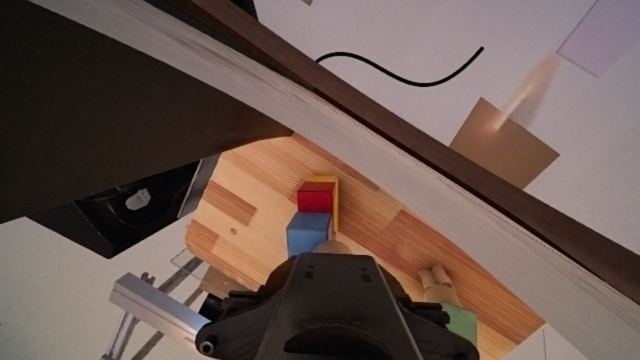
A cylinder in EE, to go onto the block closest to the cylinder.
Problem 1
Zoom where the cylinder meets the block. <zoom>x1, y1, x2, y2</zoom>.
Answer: <zoom>230, 160, 420, 350</zoom>
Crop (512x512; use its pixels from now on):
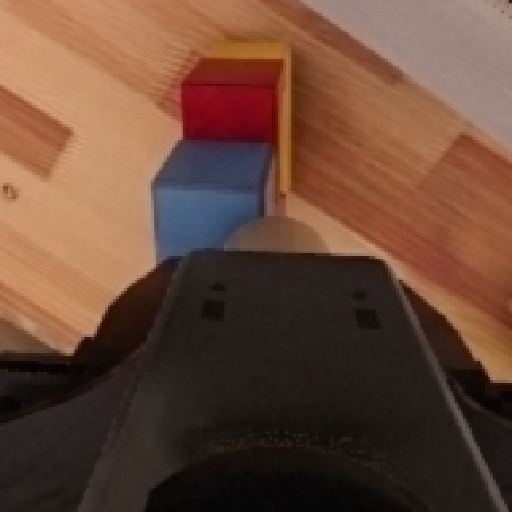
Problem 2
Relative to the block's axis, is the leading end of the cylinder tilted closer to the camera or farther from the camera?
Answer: Farther
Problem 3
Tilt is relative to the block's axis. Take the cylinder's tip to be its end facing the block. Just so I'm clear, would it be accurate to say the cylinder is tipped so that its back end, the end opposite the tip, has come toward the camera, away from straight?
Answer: Yes
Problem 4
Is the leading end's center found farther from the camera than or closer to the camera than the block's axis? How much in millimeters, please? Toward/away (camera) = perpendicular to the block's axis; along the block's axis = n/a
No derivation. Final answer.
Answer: 1.4 mm farther
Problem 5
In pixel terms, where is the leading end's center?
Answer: [276, 270]
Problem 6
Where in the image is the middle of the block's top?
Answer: [207, 235]
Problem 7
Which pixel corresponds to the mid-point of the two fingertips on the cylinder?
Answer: [276, 302]
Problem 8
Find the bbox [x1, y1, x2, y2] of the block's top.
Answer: [148, 181, 265, 287]
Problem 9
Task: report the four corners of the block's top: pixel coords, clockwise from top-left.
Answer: [148, 181], [263, 188], [265, 287], [155, 278]
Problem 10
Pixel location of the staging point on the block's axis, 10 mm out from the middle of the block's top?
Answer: [199, 257]
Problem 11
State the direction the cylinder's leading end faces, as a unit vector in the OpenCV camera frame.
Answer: [0.05, -0.07, 1.00]
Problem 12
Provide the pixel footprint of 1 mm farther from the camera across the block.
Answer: 3.3
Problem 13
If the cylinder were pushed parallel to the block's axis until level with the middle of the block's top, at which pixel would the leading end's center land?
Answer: [278, 261]
